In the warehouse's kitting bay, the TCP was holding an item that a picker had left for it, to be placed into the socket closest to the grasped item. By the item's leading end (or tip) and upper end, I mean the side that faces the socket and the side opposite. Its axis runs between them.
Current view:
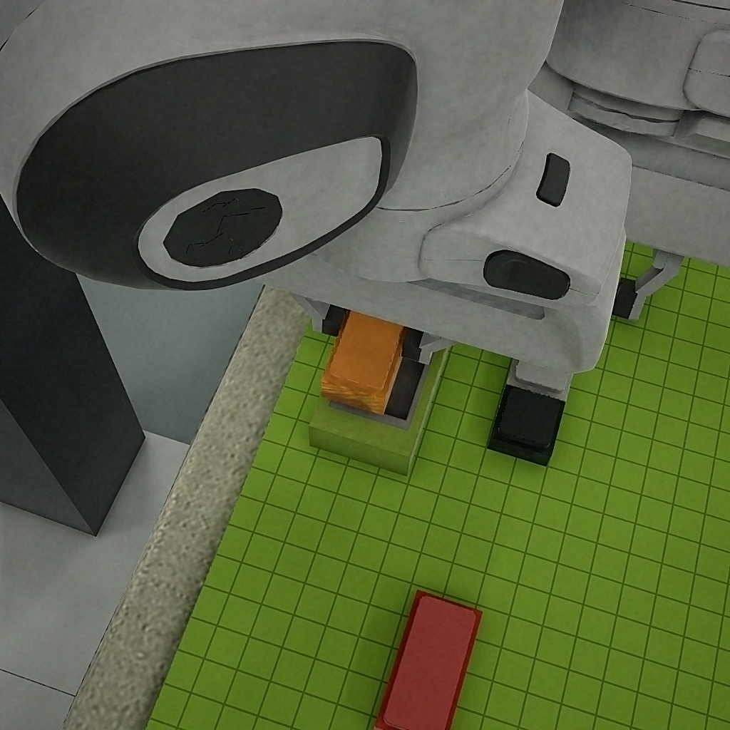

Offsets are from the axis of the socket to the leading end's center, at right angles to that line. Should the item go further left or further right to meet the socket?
right

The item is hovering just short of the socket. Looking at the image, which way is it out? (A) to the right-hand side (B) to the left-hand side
B

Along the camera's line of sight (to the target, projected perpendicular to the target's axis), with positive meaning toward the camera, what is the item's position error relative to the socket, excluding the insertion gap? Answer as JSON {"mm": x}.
{"mm": 4}

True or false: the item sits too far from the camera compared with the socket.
False

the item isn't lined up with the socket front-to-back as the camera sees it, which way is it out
forward, toward the camera

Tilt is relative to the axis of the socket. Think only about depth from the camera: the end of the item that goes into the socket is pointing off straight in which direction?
Away from the camera

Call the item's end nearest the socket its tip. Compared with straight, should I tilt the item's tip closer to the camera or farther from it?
Closer to the camera.

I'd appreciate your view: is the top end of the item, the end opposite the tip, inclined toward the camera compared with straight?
Yes
